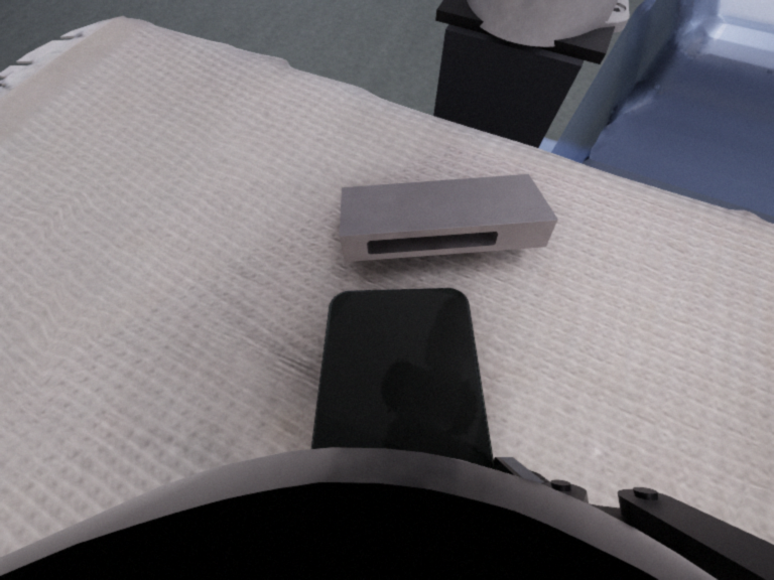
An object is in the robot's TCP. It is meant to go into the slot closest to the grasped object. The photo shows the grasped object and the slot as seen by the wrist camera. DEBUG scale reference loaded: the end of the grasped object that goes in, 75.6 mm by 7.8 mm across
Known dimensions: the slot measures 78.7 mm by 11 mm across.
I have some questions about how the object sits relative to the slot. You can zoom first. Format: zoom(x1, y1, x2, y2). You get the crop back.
zoom(240, 60, 650, 470)
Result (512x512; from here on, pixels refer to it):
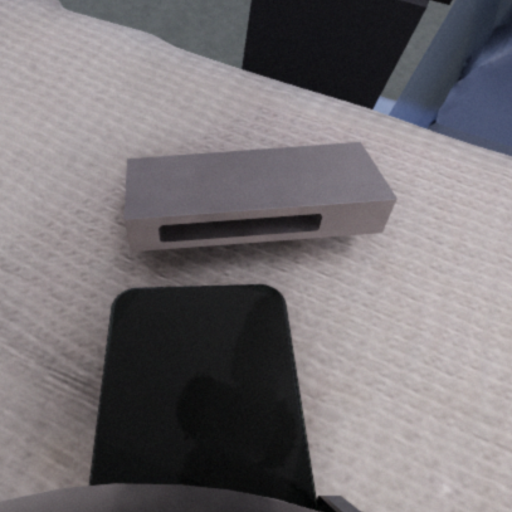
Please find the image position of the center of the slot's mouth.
(240, 228)
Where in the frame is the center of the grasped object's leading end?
(197, 288)
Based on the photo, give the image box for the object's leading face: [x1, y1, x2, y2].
[124, 281, 271, 294]
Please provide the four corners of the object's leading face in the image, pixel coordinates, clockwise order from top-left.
(124, 286), (271, 281), (269, 291), (127, 294)
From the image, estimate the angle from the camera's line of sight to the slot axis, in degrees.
43
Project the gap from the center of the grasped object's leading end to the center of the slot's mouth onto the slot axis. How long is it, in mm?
30.5 mm
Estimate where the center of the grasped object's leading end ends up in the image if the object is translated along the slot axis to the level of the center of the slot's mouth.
(192, 242)
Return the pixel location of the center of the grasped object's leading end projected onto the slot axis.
(250, 274)
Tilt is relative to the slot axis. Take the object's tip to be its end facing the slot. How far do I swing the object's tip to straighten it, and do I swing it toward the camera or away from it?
6°, away from the camera
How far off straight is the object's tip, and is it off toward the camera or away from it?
6°, toward the camera
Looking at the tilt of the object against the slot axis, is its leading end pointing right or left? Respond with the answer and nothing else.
right
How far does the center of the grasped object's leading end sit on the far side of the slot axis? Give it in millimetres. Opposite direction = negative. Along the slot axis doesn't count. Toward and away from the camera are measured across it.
3.5
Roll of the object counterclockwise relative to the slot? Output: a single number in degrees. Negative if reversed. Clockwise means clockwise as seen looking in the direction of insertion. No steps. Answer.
1
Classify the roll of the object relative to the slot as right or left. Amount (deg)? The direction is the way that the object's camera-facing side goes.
1° left
